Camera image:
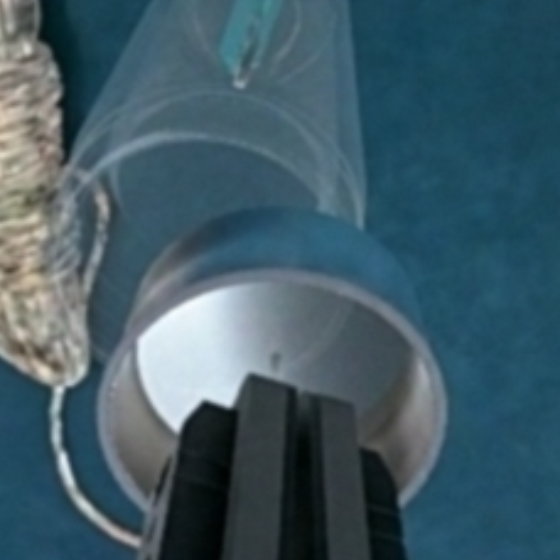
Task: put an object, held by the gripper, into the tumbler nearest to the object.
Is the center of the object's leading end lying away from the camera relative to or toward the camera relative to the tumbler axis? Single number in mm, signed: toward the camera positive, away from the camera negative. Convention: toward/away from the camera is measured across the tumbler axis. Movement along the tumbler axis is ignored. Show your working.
Leading end at (277, 334), tumbler at (202, 269)
Gap along the axis ≈ 31.8 mm
Pushed straight in, it lands at (283, 238)
Its miss has a component of 39.9 px toward the camera
Scale that way ≈ 4.52 px/mm
Offset = 39.9 / 4.52 = 8.8 mm
Answer: 8.8

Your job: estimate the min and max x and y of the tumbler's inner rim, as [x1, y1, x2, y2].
[61, 143, 340, 384]

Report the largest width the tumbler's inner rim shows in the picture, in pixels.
282 px

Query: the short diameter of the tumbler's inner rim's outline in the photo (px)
240 px

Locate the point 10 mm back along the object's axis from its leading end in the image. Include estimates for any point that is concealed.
(275, 372)

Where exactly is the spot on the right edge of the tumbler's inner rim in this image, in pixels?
(341, 285)

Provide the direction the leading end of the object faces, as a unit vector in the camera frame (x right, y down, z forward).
[-0.05, -0.36, 0.93]

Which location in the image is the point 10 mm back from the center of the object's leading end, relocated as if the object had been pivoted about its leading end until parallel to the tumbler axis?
(274, 371)

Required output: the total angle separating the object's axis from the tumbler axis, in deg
1°
